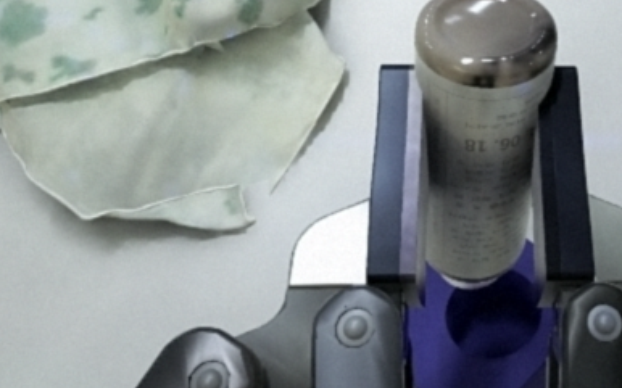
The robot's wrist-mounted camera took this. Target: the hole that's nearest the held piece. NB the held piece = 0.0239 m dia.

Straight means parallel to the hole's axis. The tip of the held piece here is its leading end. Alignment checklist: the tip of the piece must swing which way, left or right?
right
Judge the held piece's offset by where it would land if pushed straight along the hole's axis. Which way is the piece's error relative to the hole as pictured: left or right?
Left
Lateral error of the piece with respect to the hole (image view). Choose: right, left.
Left
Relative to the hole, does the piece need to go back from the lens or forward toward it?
Forward toward the lens, 1.7 mm.
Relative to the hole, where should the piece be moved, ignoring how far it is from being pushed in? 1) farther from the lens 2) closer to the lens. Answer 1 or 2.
2
